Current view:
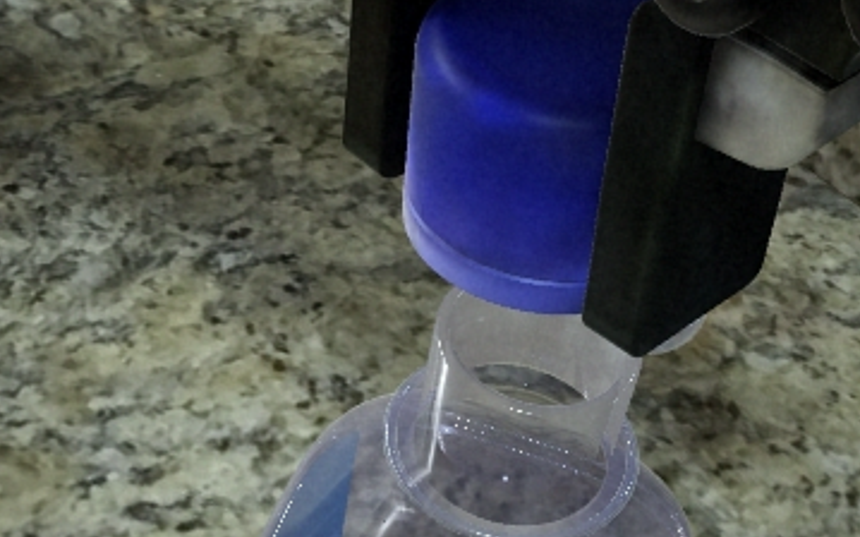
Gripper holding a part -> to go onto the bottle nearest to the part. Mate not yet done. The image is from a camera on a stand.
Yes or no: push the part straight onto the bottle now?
No. Swing the part's top 5° right, pivoting on its bottom. Move the part 2.6 mm right and 6.3 mm farther from the camera. Then push it straight on.
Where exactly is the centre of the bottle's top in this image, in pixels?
(540, 337)
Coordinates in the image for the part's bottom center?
(546, 219)
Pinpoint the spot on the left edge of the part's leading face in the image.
(405, 192)
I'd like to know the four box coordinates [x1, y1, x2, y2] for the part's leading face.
[403, 133, 688, 316]
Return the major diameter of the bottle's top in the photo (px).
213
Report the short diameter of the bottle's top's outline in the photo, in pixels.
148
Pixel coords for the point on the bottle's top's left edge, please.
(436, 311)
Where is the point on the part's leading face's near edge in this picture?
(521, 313)
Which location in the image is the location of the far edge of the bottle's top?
(557, 268)
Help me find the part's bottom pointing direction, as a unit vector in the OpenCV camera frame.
[-0.13, 0.73, 0.67]
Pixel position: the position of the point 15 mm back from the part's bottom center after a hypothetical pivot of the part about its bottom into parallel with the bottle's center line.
(574, 108)
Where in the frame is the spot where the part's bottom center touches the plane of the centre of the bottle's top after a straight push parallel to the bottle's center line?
(509, 369)
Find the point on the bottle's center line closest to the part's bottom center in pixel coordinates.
(579, 188)
